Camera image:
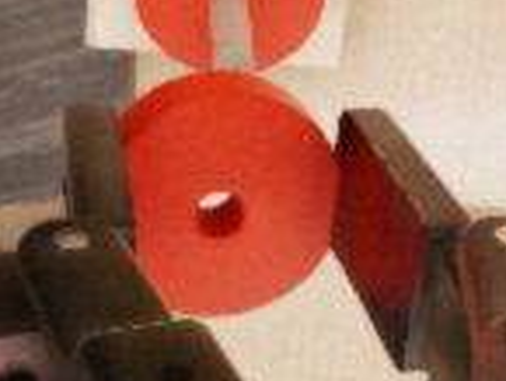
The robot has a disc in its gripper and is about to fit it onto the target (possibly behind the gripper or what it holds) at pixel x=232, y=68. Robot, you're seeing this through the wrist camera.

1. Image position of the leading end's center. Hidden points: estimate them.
(211, 181)
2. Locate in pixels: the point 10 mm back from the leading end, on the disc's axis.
(223, 211)
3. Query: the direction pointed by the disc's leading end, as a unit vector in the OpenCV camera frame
[-0.09, -0.45, 0.89]
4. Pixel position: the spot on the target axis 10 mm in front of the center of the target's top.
(235, 98)
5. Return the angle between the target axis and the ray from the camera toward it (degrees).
28°
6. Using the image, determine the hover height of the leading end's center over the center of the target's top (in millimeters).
20.4 mm
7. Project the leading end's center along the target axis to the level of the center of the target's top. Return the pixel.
(209, 114)
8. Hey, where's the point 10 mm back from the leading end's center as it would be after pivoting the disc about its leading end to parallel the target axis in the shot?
(212, 219)
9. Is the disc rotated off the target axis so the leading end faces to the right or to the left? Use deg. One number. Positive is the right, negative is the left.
-10
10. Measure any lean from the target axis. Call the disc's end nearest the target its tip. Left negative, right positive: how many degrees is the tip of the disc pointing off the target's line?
-10°
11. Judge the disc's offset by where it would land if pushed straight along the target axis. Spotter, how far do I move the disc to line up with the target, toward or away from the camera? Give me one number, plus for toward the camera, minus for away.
+8.6 mm
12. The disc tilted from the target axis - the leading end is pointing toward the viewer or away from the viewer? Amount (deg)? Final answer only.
away, 7°
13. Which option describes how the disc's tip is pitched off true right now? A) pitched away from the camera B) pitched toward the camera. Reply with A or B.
A
